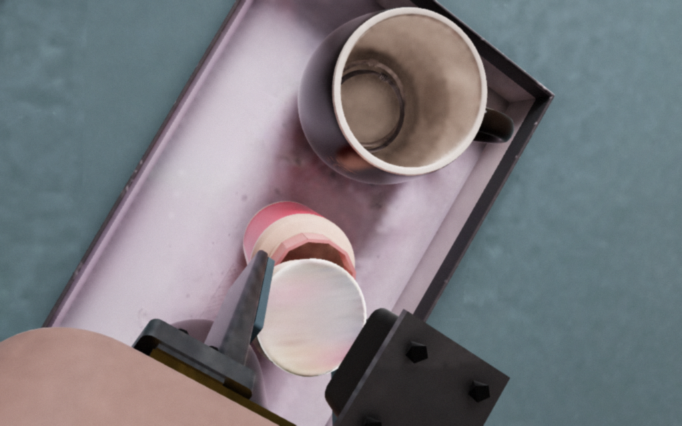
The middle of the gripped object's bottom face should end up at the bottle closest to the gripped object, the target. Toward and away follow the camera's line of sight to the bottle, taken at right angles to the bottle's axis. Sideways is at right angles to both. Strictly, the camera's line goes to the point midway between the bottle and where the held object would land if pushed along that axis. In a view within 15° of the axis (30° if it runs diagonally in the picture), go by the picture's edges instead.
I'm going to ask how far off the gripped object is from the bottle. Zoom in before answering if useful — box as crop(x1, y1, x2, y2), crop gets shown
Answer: crop(110, 166, 370, 426)
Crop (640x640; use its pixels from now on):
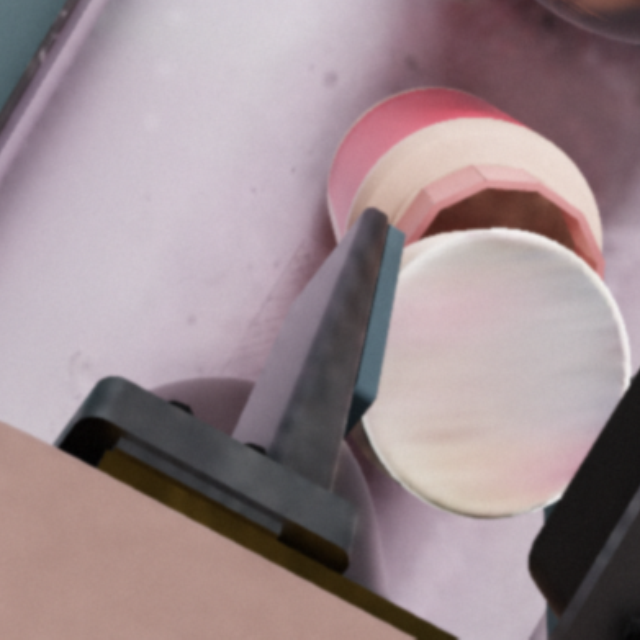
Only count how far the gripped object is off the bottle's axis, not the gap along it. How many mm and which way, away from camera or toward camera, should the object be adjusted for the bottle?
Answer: 4 mm toward the camera.
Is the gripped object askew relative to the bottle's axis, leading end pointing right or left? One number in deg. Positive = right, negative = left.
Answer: -14
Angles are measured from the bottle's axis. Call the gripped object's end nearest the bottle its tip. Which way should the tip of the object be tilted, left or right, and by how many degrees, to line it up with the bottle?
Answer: Right, 14 degrees
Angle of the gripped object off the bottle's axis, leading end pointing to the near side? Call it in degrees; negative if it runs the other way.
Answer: -7
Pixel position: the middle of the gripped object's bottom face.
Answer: [463, 362]
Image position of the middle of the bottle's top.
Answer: [502, 284]
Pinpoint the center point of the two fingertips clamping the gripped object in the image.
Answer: [474, 349]
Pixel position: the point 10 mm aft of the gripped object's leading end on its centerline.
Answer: [483, 367]
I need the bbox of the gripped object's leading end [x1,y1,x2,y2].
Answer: [333, 231, 584, 497]
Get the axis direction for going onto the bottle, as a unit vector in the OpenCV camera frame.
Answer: [-0.23, -0.12, 0.96]
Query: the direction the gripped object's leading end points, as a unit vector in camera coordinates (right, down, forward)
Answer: [-0.37, 0.11, 0.92]
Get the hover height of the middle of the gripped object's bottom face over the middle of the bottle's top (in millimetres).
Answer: 10 mm
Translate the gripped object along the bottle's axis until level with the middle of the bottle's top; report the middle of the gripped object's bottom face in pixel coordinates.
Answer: [454, 344]
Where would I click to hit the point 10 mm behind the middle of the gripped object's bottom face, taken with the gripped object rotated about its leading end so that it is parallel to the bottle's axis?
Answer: [474, 383]
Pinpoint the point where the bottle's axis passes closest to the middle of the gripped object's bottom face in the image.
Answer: [513, 299]
